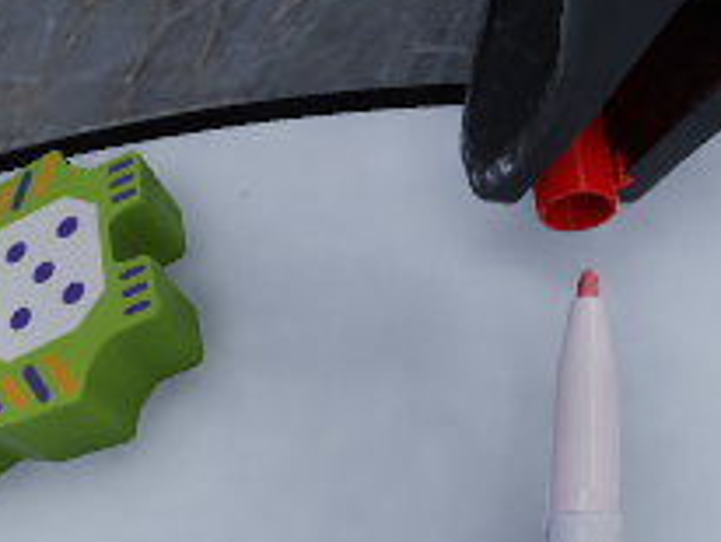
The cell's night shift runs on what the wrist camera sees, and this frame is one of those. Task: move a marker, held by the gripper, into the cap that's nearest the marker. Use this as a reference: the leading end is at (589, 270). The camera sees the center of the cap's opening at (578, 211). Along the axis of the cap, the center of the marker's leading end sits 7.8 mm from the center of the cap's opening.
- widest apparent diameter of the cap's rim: 69 px
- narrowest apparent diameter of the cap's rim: 35 px
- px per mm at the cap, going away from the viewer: 4.0
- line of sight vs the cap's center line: 57°
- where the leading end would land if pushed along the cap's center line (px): (580, 222)
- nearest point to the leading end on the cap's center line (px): (587, 260)

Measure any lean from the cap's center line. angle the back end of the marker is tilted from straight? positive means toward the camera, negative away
-12°

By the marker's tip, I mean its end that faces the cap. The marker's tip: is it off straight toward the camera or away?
Toward, by 12°.

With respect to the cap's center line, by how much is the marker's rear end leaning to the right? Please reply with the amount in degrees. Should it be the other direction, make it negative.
-11

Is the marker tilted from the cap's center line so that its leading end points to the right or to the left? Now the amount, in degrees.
11° right
